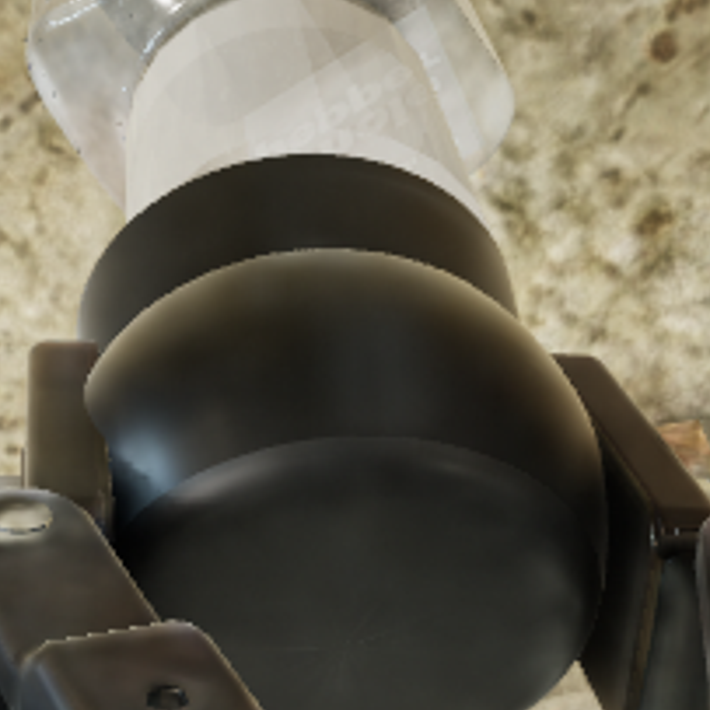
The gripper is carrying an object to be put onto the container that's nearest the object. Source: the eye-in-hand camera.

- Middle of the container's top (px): [312, 295]
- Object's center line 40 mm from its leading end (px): [338, 616]
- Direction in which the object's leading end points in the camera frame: [0.00, -0.62, 0.78]
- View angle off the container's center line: 32 deg
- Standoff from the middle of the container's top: 6.1 mm
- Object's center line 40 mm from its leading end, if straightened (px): [332, 570]
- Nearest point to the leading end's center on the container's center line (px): [317, 323]
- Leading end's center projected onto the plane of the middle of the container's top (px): [287, 299]

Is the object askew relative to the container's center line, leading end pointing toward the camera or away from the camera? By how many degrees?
Toward, 9 deg

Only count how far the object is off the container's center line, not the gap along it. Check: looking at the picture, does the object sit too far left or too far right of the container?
Too far left

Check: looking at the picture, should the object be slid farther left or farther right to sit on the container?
Farther right

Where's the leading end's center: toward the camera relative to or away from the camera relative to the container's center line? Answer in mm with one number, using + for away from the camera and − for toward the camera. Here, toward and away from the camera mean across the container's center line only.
+0.1
